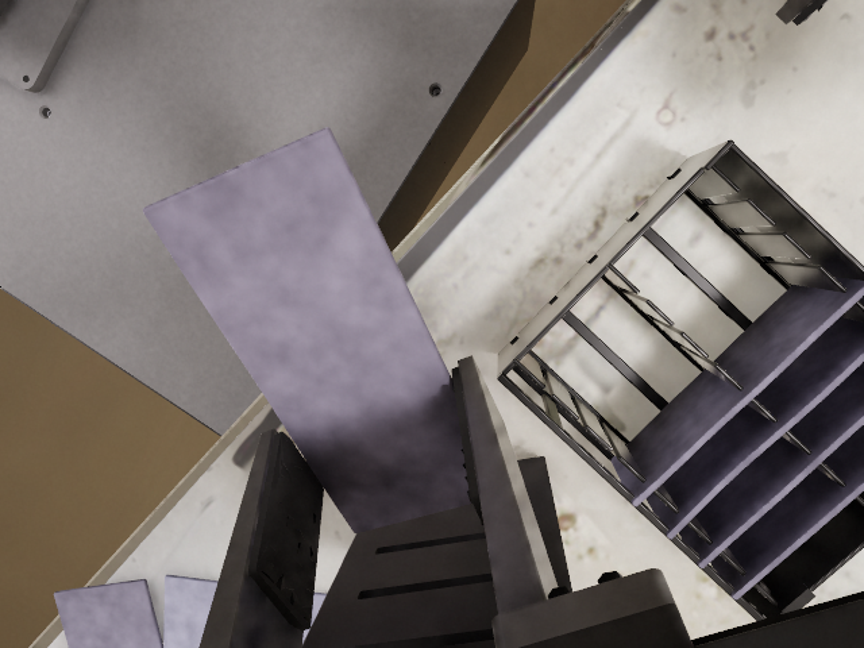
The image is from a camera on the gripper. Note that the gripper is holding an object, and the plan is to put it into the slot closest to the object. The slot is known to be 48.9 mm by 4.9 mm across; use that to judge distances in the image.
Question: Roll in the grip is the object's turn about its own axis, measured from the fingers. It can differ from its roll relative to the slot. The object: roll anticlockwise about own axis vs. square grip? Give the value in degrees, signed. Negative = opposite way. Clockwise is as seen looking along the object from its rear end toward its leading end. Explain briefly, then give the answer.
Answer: Across its leading end, its midline runs from (357, 531) to (504, 493)
Square in the fingers, that would run from (356, 537) to (503, 487)
So it's rolled about 6° clockwise
=> -6

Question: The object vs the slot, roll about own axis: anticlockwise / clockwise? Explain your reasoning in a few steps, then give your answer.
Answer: Across its leading end, its midline runs from (357, 531) to (504, 493)
Matched to the slot, that would run from (356, 536) to (503, 488)
So it's rolled about 5° clockwise
=> Clockwise

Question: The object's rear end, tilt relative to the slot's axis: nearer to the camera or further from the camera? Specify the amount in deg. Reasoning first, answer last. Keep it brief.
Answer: If it were straight, the object would be seen about 69° from end-on
It's seen about 51° from end-on
Its rear end leans 69 - 51 = 18° nearer to the camera, so its leading end points further from the camera
=> Nearer, 18°

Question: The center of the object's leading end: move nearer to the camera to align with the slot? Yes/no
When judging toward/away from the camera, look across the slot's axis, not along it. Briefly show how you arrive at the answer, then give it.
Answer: Leading end at (428, 512), slot at (438, 584)
Gap along the axis ≈ 23.1 mm
Pushed straight in, it lands at (444, 588)
Its miss has a component of 5.7 px nearer to the camera
Scale that way ≈ 1.69 px/mm
Offset = 5.7 / 1.69 = 3.4 mm
=> No

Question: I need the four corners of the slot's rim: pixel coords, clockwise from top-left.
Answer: (359, 591), (521, 568), (522, 577), (356, 599)

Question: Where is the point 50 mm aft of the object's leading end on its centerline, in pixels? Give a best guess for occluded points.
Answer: (350, 375)
